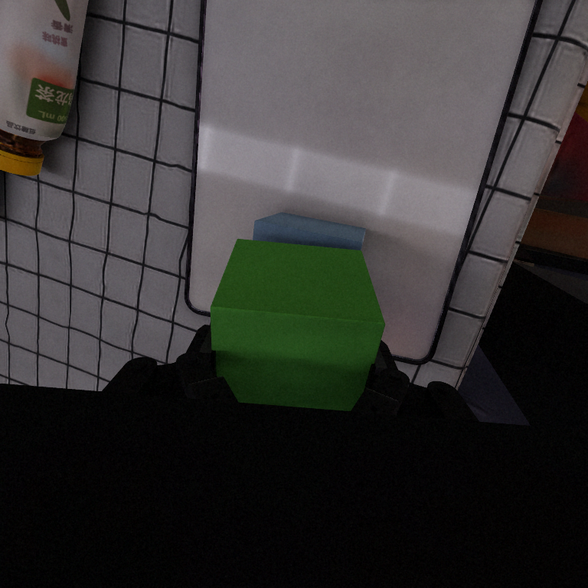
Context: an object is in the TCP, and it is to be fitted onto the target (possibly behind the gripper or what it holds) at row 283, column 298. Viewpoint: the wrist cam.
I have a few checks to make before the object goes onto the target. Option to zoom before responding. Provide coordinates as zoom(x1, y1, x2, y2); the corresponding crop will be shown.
zoom(130, 100, 430, 400)
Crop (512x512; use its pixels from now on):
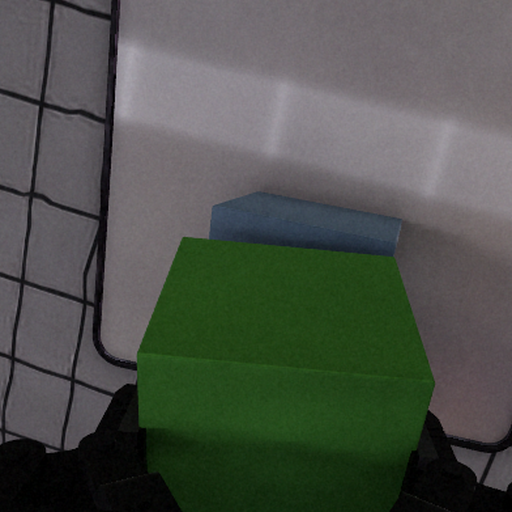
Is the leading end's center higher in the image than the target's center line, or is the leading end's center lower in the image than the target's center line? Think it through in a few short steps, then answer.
Leading end at (279, 334), target at (286, 314)
Gap along the axis ≈ 15.0 mm
Pushed straight on, it lands at (287, 323)
Its miss has a component of 8.8 px toward the bottom of the picture
Scale that way ≈ 2.5 px/mm
Offset = 8.8 / 2.5 = 3.5 mm
Answer: Lower
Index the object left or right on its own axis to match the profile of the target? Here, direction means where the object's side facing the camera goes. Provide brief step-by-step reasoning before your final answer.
Across its leading end, its midline runs from (181, 325) to (377, 343)
Matched to the target, that would run from (181, 321) to (376, 346)
So it's rolled about 3° left
Answer: Right
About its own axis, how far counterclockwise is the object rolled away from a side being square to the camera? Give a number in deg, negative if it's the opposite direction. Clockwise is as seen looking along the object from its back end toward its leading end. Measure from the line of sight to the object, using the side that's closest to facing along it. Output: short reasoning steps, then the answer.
Across its leading end, its midline runs from (181, 325) to (377, 343)
Square to the camera, that would run from (181, 330) to (378, 338)
So it's rolled about 3° clockwise
Answer: -3
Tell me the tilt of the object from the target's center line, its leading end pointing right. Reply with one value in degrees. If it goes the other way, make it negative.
-10
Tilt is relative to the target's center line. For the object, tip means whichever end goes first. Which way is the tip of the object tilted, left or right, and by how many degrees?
Left, 10 degrees
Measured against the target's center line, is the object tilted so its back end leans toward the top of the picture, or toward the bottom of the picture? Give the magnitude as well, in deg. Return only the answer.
14° down
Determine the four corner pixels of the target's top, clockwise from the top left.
(211, 203), (399, 241), (358, 418), (189, 377)
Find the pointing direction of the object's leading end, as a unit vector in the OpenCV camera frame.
[0.02, -0.52, 0.85]
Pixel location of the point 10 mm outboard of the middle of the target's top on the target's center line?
(281, 321)
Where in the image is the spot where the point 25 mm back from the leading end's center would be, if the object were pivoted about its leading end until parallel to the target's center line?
(263, 357)
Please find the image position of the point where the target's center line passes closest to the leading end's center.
(278, 325)
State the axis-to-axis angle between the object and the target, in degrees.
18
